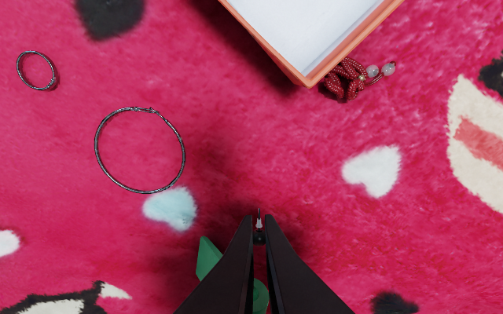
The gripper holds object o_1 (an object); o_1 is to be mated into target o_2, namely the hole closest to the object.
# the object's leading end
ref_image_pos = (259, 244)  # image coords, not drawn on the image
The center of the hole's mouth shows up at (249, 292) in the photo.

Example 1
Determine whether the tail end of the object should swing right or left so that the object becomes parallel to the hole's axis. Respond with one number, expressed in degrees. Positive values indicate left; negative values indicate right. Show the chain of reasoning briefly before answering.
Leading end at (259, 244)
10 mm back along its center line: (259, 224)
If it were straight, that would be at (263, 226)
The difference has a component of 4.5 px left
At about 2.3 px/mm, that's 4.5 / 2.3 = 2.0 mm
Its tail end leans asin(2.0 / 10) = 12° that way, so its leading end points right
Answer: -12
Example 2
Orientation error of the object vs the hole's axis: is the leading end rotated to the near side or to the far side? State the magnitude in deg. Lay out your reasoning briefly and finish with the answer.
Leading end at (259, 244)
10 mm back along its center line: (259, 224)
If it were straight, that would be at (263, 226)
The difference has a component of 0.4 px to the far side
At about 1.3 px/mm, that's 0.4 / 1.3 = 0.3 mm
Its tail end leans asin(0.3 / 10) = 2° that way, so its leading end points to the near side
Answer: near side, 2 degrees
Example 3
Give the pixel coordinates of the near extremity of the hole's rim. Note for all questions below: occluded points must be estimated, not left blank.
(247, 301)
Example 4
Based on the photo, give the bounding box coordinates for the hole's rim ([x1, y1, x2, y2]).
[239, 284, 259, 301]
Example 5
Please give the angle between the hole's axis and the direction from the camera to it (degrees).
43 degrees
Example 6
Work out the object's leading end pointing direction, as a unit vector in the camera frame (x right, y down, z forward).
[0.01, 0.97, 0.25]
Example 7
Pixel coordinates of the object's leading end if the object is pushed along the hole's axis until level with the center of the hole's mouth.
(248, 292)
